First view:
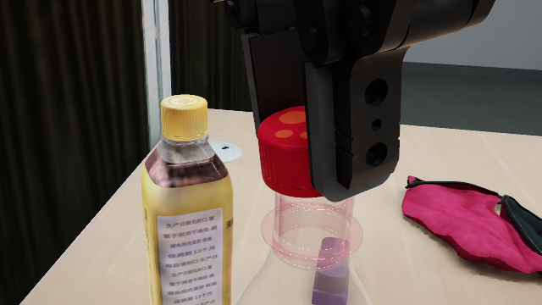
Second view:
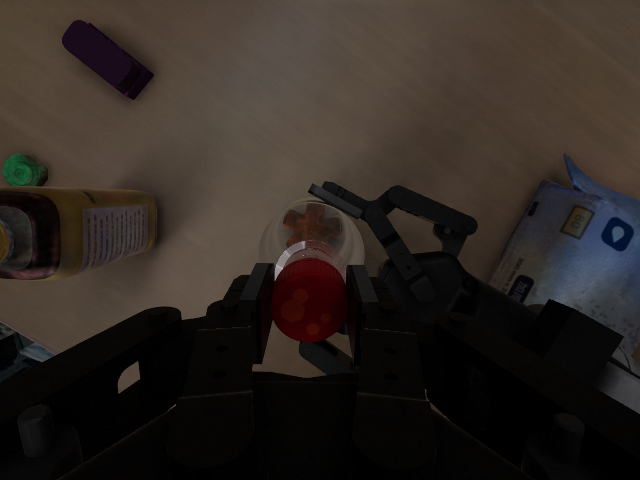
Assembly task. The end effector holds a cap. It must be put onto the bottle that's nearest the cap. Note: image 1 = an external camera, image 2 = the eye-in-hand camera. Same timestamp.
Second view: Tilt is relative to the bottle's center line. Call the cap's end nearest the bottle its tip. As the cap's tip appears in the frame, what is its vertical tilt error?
Tip tilted up
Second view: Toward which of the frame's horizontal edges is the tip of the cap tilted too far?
Toward the top edge
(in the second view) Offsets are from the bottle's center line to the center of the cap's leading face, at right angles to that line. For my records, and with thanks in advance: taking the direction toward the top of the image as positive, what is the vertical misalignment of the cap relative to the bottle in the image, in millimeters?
-2.3 mm
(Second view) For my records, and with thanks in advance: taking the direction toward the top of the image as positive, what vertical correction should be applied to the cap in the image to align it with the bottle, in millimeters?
+2.3 mm
